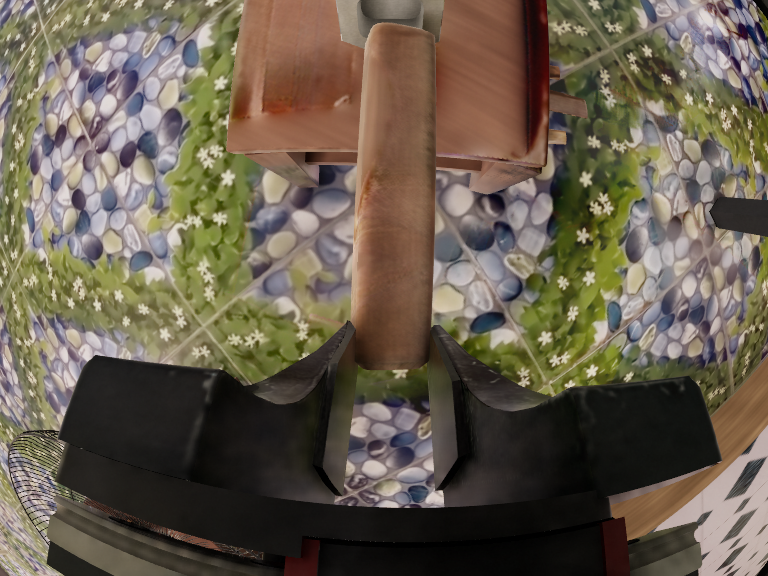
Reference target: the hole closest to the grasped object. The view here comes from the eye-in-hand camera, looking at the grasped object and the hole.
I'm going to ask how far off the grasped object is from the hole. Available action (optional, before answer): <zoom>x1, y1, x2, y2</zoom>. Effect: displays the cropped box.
<zoom>210, 0, 530, 320</zoom>
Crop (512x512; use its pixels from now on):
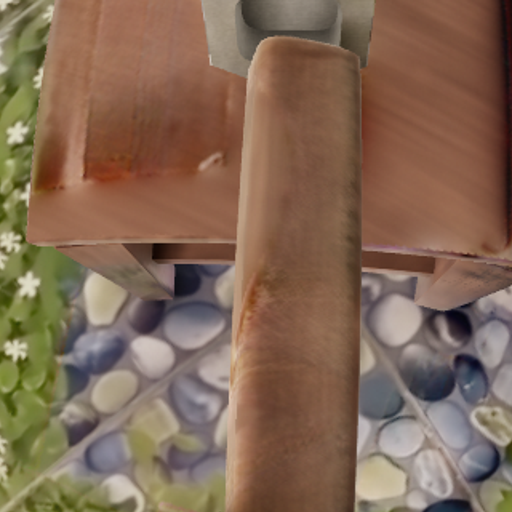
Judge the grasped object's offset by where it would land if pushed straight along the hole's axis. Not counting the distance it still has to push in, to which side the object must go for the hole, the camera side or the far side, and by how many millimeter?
To the camera side, 6 mm.
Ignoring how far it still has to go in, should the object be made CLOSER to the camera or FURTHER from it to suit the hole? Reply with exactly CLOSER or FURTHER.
CLOSER
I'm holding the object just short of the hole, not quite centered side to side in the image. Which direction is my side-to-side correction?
Leftward.
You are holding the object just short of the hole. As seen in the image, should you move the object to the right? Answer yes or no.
No
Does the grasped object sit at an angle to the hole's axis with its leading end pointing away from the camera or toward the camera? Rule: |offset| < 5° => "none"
toward
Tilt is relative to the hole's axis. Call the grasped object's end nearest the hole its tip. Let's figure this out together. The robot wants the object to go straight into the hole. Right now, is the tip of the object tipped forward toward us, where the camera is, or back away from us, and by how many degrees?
Forward toward us, 13 degrees.
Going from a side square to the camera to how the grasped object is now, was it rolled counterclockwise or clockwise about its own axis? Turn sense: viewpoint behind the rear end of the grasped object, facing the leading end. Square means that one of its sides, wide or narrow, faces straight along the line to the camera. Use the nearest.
clockwise
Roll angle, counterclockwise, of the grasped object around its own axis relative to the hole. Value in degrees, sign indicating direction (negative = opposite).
-16
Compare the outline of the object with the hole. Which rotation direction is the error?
Clockwise
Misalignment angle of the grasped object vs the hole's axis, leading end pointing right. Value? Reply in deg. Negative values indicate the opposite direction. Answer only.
0
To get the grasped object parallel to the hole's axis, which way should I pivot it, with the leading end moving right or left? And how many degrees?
0°
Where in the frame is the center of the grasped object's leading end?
[302, 60]
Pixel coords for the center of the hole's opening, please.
[288, 30]
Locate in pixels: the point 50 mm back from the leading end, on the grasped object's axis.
[299, 204]
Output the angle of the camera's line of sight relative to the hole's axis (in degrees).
35°
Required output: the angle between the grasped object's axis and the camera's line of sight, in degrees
51°
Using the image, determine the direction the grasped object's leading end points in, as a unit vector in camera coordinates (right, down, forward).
[0.03, -1.00, -0.01]
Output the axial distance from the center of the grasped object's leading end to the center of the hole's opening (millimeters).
8 mm
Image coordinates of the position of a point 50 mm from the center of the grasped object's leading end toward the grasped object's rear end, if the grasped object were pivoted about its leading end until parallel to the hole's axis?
[301, 181]
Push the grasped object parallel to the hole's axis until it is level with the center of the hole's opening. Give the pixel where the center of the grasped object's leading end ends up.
[302, 45]
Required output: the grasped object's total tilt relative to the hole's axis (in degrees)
13°
